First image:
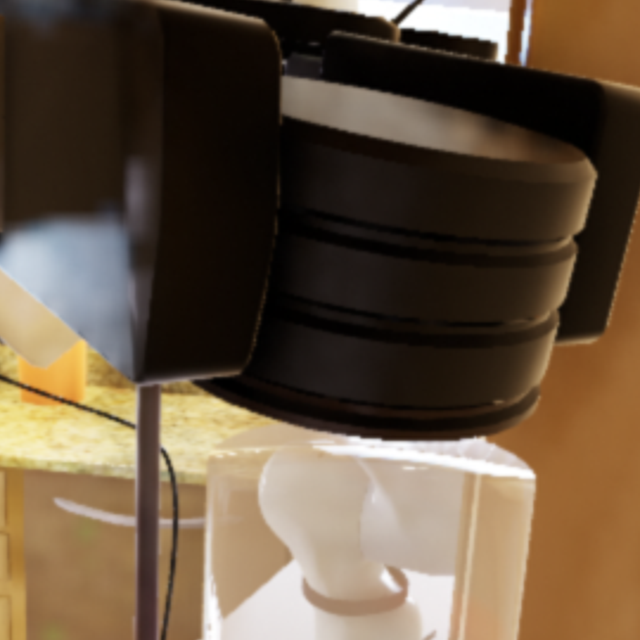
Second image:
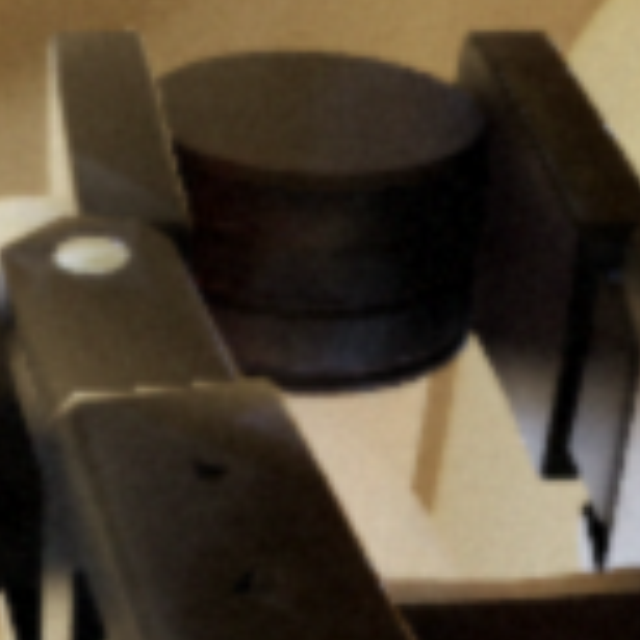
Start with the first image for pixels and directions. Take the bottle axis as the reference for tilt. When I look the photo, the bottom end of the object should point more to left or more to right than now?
right

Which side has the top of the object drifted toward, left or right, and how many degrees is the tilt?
Right, 6°

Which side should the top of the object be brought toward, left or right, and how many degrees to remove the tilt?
Left, 6°

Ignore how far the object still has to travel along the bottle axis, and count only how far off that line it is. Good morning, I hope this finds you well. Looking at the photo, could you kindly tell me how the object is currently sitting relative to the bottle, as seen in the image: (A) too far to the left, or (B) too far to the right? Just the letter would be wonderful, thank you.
A

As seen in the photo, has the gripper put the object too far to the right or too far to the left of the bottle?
It has put it too far to the left.

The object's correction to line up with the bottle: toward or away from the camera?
Toward

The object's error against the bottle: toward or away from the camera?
Away

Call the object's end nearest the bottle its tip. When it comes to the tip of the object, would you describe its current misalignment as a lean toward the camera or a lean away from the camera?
Away

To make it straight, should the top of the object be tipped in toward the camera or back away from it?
It should be tipped 9 degrees back away from the camera.

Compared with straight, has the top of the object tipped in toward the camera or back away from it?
It has tipped 9 degrees in toward the camera.
